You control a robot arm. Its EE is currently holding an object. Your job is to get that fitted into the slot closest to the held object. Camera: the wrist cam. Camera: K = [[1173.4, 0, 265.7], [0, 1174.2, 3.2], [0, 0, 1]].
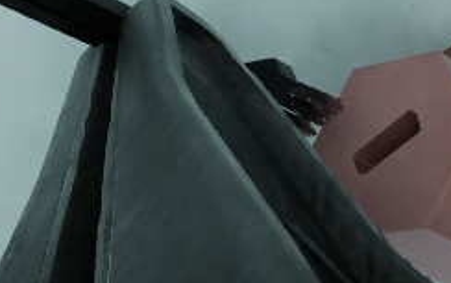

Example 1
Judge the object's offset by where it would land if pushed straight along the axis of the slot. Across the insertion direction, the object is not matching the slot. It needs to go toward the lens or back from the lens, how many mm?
Toward the lens, 8.6 mm.
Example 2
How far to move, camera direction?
8.6 mm toward the camera.
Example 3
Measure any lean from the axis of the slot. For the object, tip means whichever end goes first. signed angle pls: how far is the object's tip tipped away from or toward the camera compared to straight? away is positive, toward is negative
+2.0°
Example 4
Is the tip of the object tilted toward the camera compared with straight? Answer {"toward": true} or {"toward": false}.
{"toward": false}
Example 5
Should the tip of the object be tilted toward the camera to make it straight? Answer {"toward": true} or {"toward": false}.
{"toward": true}
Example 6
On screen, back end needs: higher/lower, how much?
Higher, 1.6°
